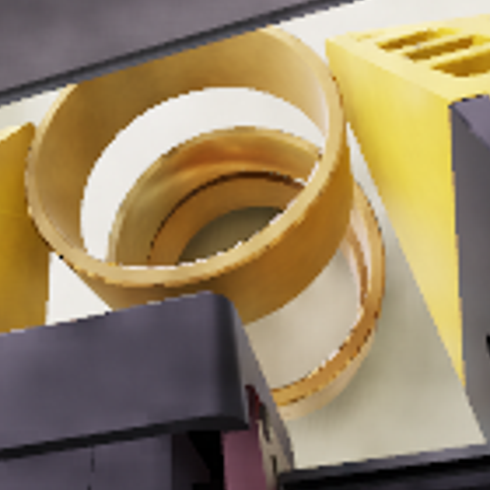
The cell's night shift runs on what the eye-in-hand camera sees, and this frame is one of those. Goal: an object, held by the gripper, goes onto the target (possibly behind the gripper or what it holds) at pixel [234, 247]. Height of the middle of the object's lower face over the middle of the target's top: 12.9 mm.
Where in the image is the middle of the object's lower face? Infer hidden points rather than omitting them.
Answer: (202, 185)
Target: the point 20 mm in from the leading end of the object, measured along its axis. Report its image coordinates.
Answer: (177, 134)
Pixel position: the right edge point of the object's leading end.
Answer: (351, 165)
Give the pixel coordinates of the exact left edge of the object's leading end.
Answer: (72, 203)
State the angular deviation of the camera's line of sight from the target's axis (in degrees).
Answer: 20°
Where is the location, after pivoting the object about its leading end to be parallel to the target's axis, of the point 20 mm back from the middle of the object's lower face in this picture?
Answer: (178, 148)
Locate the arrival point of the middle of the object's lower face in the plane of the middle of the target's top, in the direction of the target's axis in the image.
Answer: (214, 205)
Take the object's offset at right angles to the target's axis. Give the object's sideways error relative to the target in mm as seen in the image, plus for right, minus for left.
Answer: -4.4 mm
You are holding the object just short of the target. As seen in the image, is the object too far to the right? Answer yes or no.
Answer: No
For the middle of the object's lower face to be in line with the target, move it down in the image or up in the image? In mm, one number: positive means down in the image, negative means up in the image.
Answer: 11.4
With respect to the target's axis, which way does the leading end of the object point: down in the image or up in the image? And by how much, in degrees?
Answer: Down, 10°
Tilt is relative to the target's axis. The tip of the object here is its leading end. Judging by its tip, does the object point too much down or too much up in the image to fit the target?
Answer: down
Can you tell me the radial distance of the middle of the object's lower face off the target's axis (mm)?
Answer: 12.2 mm
